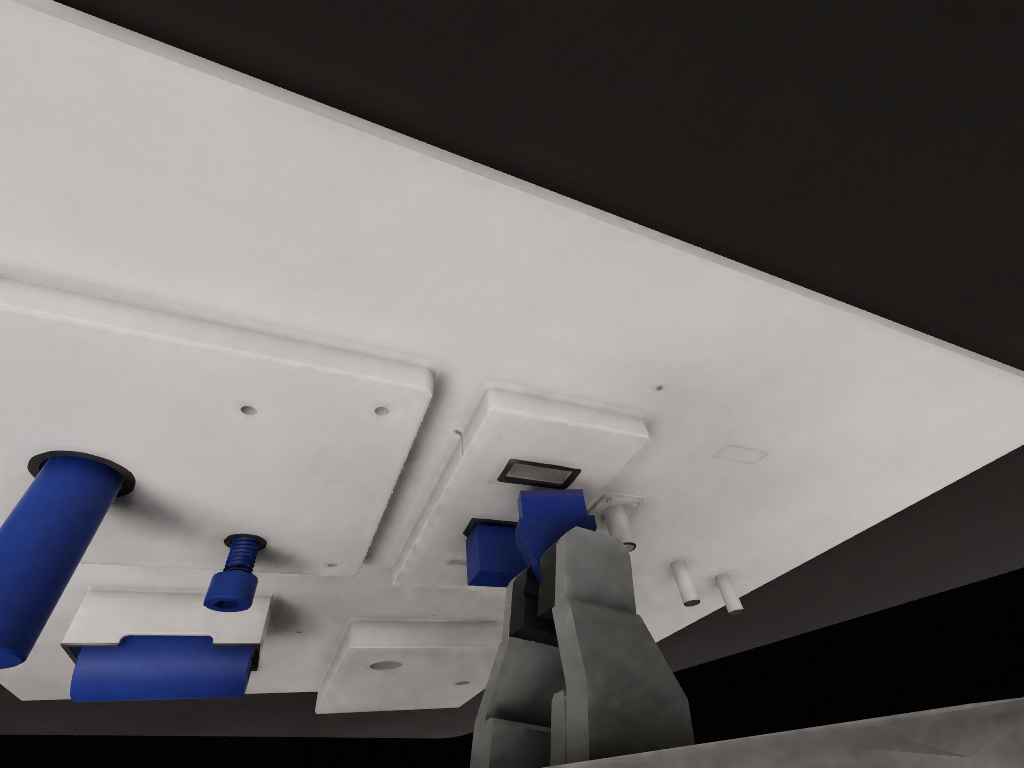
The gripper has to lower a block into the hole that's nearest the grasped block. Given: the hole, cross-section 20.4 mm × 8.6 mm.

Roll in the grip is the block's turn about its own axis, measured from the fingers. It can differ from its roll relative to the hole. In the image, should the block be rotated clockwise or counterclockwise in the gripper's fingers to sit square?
clockwise
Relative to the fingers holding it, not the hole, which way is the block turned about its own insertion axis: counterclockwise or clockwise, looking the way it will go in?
Counterclockwise
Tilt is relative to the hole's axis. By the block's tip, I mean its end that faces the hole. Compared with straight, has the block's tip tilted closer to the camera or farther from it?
Closer to the camera.
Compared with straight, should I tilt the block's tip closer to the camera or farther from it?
Farther from the camera.
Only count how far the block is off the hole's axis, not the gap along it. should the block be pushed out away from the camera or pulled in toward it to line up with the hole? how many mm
pulled in toward the camera, 1.0 mm
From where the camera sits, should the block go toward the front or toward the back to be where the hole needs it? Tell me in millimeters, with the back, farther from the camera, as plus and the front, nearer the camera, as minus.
-1.0 mm
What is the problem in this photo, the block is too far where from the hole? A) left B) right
B
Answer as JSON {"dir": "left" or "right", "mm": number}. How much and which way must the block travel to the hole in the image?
{"dir": "left", "mm": 1.9}
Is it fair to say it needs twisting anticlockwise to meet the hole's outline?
No
